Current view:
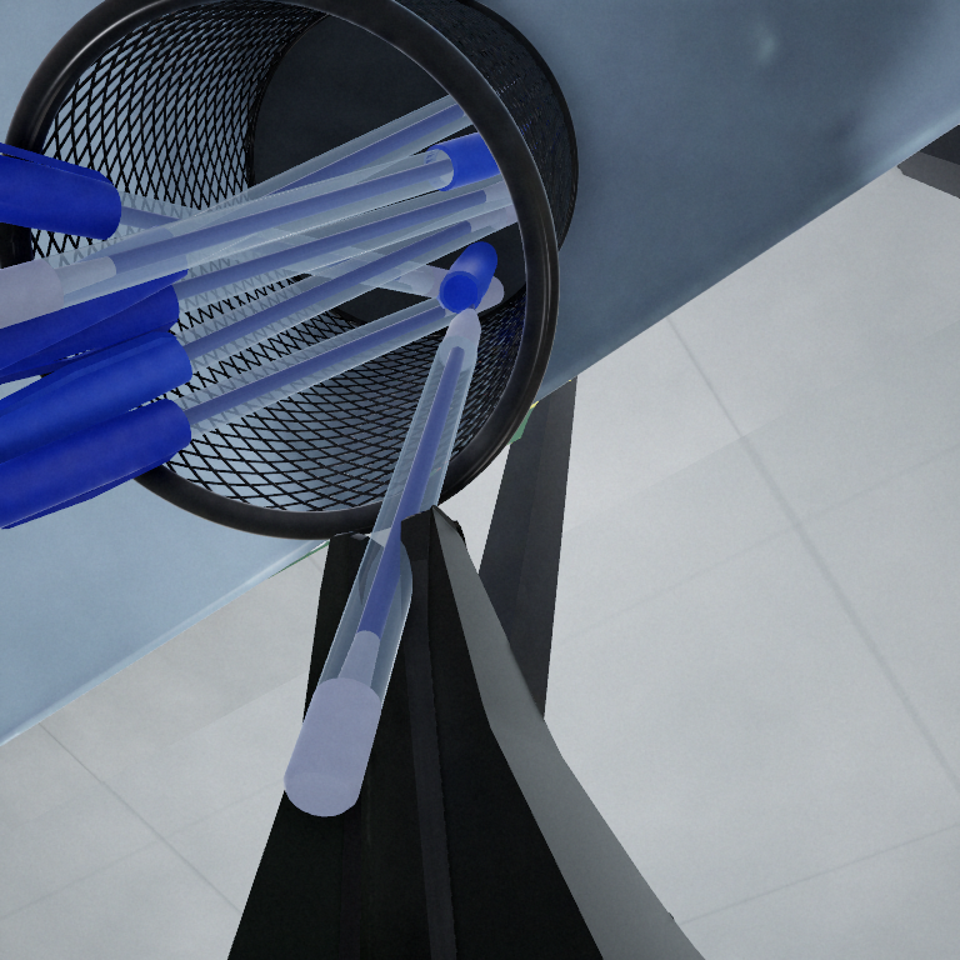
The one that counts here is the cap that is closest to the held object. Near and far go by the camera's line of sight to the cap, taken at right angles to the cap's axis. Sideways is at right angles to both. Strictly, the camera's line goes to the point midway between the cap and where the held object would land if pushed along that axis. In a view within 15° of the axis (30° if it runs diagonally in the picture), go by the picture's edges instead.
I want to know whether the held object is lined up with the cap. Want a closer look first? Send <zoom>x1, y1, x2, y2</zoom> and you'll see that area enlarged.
<zoom>410, 250, 540, 380</zoom>
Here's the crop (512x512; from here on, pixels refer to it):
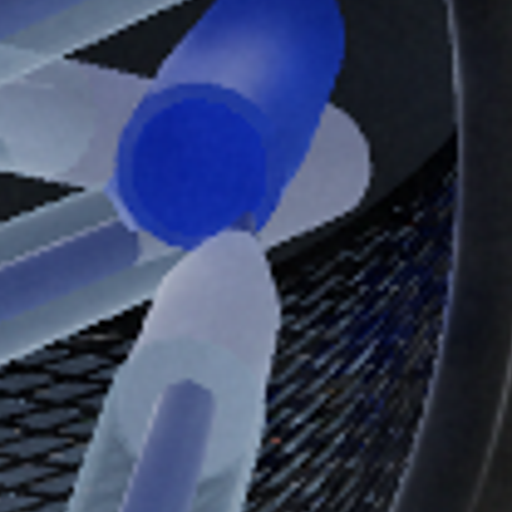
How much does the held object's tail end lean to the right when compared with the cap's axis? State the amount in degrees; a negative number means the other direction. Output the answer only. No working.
4
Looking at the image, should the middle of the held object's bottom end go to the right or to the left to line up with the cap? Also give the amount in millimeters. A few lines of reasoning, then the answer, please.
Leading end at (247, 215), cap at (199, 169)
Gap along the axis ≈ 3.3 mm
Pushed straight in, it lands at (255, 200)
Its miss has a component of 64.5 px to the right
Scale that way ≈ 18.46 px/mm
Offset = 64.5 / 18.46 = 3.5 mm
=> left, 3.5 mm
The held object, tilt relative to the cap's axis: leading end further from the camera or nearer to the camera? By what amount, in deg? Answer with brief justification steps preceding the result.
If it were straight, the held object would be seen about 16° from end-on
It's seen about 23° from end-on
Its tail end leans 23 - 16 = 7° further from the camera, so its leading end points nearer to the camera
=> nearer, 7°
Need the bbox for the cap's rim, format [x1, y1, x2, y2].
[131, 100, 268, 237]
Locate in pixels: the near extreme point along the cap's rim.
(232, 108)
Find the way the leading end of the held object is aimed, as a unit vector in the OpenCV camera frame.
[0.11, -0.53, 0.84]
